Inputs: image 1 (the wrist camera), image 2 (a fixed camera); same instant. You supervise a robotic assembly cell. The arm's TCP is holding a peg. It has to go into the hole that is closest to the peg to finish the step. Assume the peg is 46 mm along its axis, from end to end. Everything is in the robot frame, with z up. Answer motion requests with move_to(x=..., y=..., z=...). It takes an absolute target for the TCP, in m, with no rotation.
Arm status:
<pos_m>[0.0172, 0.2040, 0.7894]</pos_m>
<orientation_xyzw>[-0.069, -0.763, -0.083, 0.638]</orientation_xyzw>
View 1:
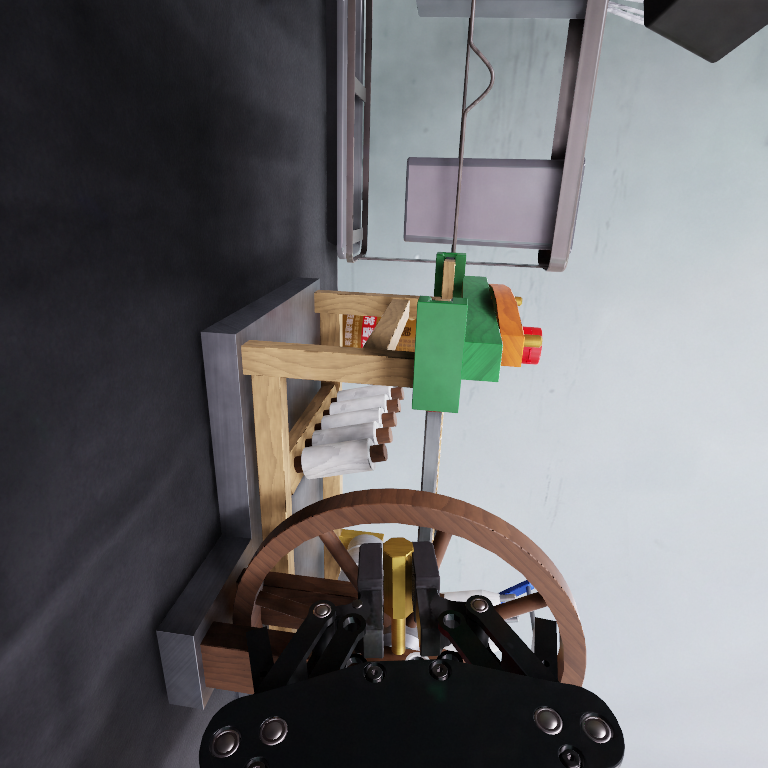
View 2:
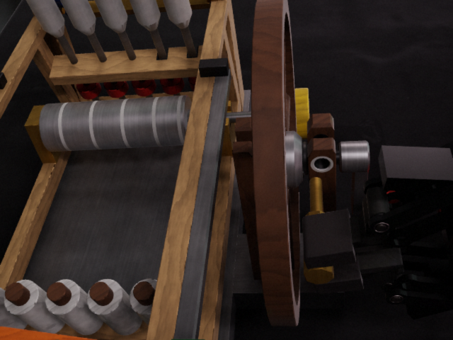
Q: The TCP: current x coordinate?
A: 0.0172
